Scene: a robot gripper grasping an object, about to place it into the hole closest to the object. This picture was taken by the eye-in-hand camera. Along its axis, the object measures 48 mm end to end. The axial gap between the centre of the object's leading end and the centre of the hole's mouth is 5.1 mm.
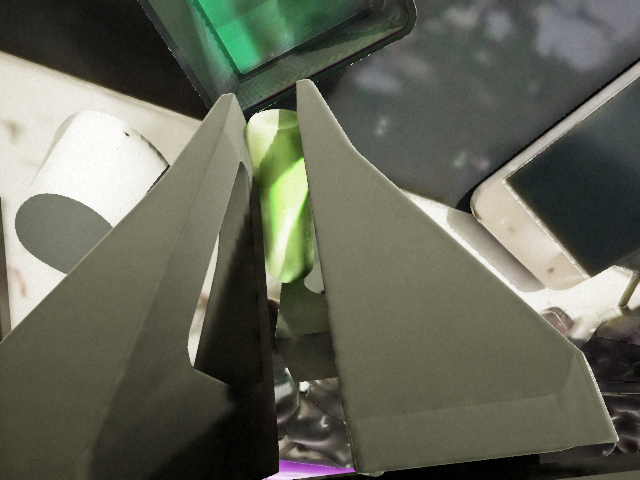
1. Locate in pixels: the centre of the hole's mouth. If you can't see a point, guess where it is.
(331,275)

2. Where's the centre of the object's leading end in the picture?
(289,271)

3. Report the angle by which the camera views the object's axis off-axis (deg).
45

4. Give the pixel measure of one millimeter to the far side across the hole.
2.2

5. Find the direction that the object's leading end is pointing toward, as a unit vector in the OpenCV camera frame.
[0.01, 0.76, 0.65]

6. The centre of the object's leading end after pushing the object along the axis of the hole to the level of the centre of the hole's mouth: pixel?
(294,284)

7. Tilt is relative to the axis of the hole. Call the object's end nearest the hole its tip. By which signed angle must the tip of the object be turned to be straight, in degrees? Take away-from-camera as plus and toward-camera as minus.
-7°

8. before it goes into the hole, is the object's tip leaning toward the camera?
no

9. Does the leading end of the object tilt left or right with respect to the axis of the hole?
Left

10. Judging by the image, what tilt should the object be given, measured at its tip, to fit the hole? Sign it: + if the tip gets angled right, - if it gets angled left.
12°
